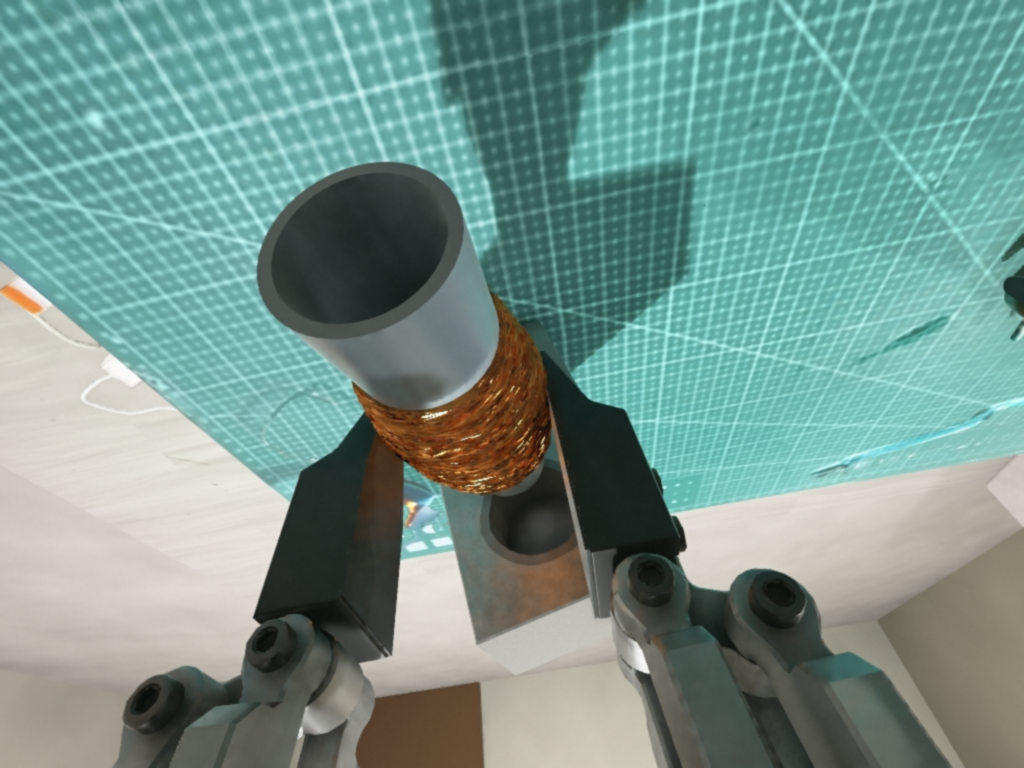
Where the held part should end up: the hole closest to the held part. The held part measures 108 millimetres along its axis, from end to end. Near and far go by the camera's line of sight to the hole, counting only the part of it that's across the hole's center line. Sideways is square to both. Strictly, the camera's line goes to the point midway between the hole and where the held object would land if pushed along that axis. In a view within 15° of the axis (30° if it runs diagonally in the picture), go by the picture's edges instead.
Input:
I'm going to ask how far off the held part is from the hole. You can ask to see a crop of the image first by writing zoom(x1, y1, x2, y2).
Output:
zoom(250, 150, 750, 650)
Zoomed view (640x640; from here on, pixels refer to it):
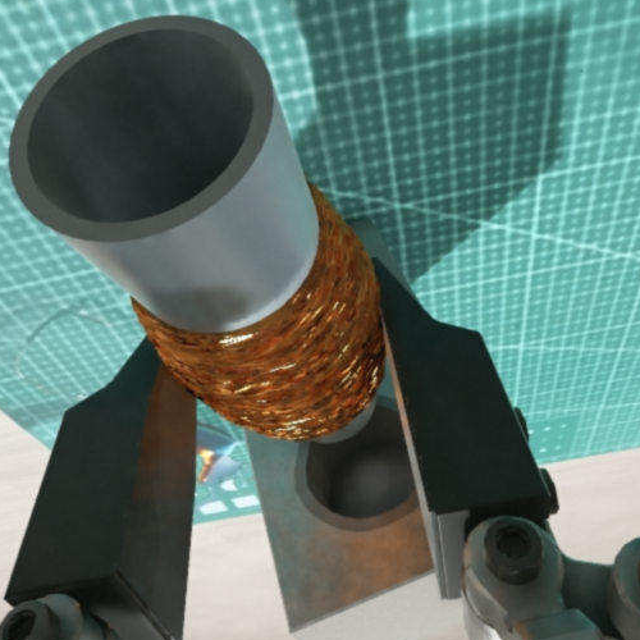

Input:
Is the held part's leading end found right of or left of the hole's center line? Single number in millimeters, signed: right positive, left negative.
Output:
-1.2

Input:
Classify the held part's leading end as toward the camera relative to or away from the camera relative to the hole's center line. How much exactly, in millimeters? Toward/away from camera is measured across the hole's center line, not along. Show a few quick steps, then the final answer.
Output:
Leading end at [328, 394], hole at [363, 458]
Gap along the axis ≈ 6.0 mm
Pushed straight in, it lands at [334, 406]
Its miss has a component of 59.6 px away from the camera
Scale that way ≈ 3.42 px/mm
Offset = 59.6 / 3.42 = 17.4 mm
=> away, 17.4 mm

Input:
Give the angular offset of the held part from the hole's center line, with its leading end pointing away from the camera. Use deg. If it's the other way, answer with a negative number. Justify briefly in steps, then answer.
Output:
Leading end at [328, 394]
50 mm back along its center line: [285, 330]
If it were straight, that would be at [266, 260]
The difference has a component of 60.8 px toward the camera
At about 3.7 px/mm, that's 60.8 / 3.7 = 16.4 mm
Its rear end leans asin(16.4 / 50) = 19° that way, so its leading end points away from the camera
=> 19
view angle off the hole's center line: 28 deg
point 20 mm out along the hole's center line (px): [345, 418]
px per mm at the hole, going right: 4.1
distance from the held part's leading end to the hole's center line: 17.5 mm
